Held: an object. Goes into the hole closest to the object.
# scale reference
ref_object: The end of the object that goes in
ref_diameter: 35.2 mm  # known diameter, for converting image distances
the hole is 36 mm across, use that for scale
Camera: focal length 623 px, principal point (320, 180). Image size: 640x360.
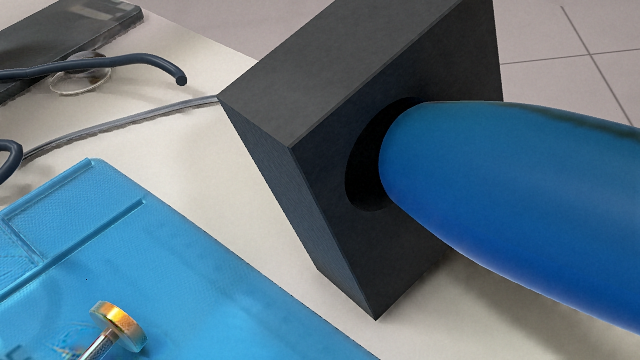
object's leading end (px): (413, 153)
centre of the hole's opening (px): (392, 156)
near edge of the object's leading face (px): (381, 134)
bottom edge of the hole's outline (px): (359, 210)
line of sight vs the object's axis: 47 deg
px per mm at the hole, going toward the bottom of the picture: 3.5
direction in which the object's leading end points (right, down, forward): [-0.58, -0.27, 0.77]
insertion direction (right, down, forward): [-0.63, -0.46, 0.63]
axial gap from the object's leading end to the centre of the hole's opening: 3.4 mm
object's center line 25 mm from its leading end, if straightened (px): (483, 194)
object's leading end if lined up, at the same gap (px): (401, 161)
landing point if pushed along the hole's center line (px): (405, 147)

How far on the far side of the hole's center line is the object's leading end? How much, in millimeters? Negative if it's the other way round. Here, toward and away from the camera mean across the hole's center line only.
3.2

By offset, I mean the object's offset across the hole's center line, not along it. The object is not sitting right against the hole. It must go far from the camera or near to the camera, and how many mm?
Near to the camera, by 3.2 mm.

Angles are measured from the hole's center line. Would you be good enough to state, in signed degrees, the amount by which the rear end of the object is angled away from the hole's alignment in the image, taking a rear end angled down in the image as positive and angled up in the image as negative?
-8°

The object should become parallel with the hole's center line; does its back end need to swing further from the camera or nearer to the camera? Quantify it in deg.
11 deg further

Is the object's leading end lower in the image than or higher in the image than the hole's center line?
higher

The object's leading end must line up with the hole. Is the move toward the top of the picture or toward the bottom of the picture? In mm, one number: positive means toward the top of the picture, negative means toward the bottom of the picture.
-3.9
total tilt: 13 deg
